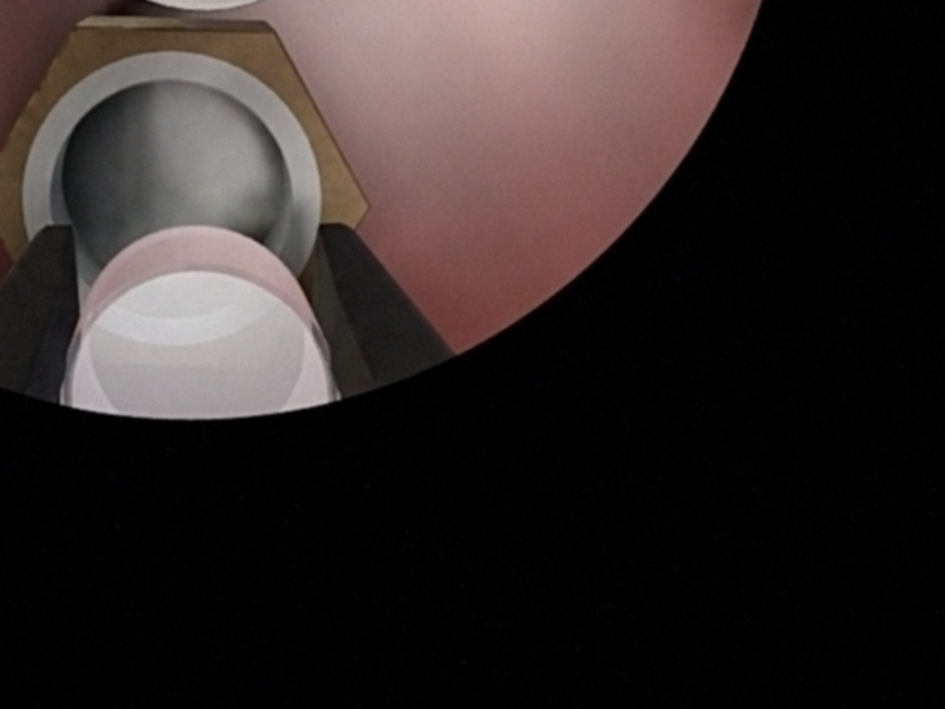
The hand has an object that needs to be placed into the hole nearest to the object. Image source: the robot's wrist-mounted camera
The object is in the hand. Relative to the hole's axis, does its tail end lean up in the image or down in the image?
up
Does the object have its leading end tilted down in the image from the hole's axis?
yes
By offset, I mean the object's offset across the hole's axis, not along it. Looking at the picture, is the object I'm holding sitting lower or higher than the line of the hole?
lower
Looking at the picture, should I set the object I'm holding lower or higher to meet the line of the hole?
higher
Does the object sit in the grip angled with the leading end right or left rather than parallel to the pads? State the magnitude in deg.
0°
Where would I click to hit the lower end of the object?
(196, 341)
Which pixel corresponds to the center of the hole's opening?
(170, 199)
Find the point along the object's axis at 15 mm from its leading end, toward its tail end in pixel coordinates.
(197, 375)
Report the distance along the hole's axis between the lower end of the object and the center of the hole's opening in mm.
Hard to tell when looking along the axis: about 0 to 17 mm. A look from the side would settle it.
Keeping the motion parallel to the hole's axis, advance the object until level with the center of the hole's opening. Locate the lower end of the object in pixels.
(196, 318)
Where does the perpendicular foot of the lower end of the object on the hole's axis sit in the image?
(168, 215)
